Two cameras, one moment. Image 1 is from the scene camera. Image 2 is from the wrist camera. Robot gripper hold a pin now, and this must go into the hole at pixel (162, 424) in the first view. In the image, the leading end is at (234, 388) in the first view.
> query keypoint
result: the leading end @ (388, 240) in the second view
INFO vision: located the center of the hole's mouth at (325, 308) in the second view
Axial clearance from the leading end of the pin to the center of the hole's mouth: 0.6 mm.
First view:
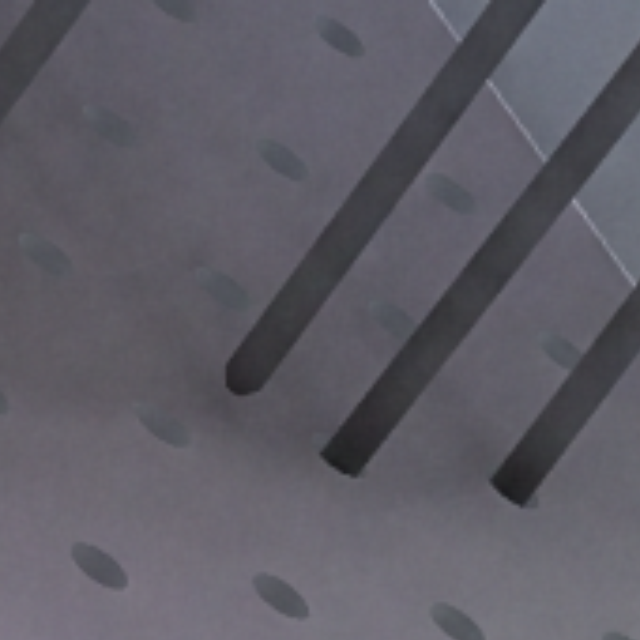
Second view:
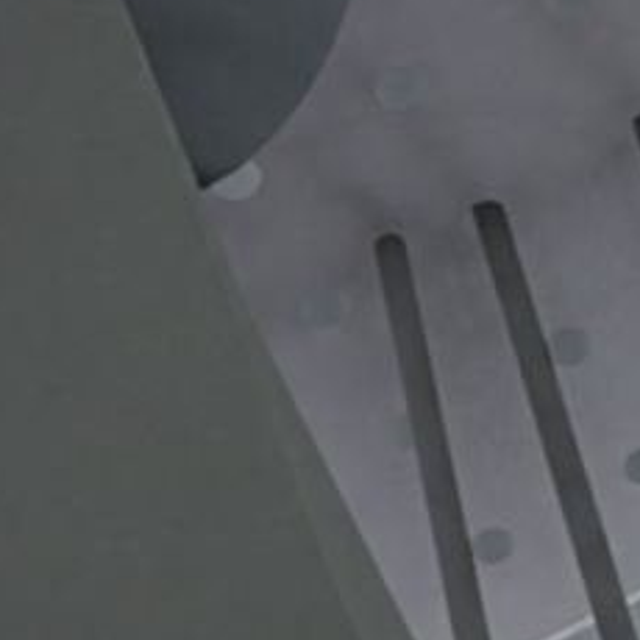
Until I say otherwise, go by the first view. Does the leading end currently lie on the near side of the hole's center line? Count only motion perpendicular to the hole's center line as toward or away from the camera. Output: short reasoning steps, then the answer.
The first view: leading end at (234, 388), hole at (162, 424)
The second view: leading end at (388, 240), hole at (325, 308)
Let g be the gap along the axis, d the offset away from the first view's camera, and s the offset to the right in the first view
s ≈ 1.4 mm
In the first view it looks 2.8 mm out along the axis: 0.91 g + 0.41 d = 2.8
In the second view it looks -2.8 mm out along the axis: 0.58 g - 0.7 d + 0.41 s = -2.8
Solving: g = 0.7 mm, d = 5.4 mm
Answer: no
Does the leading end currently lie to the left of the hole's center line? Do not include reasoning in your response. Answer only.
no
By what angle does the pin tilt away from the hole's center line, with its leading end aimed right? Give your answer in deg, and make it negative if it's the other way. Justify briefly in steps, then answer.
Leading end at (234, 388)
10 mm back along its center line: (375, 196)
If it were straight, that would be at (377, 197)
The difference has a component of 2.5 px left
At about 26.1 px/mm, that's 2.5 / 26.1 = 0.1 mm
Its back end leans asin(0.1 / 10) = 1° that way, so its leading end points right
Answer: 1
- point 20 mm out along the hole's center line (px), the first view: (451, 36)
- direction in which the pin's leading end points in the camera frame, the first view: [-0.56, 0.72, 0.41]
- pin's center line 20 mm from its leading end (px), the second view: (436, 469)
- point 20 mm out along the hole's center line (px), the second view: (372, 539)
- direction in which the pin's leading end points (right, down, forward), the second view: [-0.13, -0.64, 0.76]
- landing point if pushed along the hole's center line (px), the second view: (387, 233)
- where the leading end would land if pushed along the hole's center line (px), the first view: (225, 400)
